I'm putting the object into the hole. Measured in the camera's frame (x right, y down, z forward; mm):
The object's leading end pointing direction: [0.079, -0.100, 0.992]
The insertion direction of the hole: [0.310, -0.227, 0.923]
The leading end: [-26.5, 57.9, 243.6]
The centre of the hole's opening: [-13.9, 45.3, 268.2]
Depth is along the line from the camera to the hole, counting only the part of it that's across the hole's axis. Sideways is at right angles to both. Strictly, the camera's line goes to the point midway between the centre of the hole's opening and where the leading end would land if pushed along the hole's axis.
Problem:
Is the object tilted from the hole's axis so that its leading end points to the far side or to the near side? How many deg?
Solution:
Far side, 15°
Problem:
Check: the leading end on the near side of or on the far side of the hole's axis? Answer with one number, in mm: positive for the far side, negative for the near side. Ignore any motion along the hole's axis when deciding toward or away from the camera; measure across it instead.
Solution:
7.2
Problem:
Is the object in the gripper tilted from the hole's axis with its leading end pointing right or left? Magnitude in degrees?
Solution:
Left, 5°
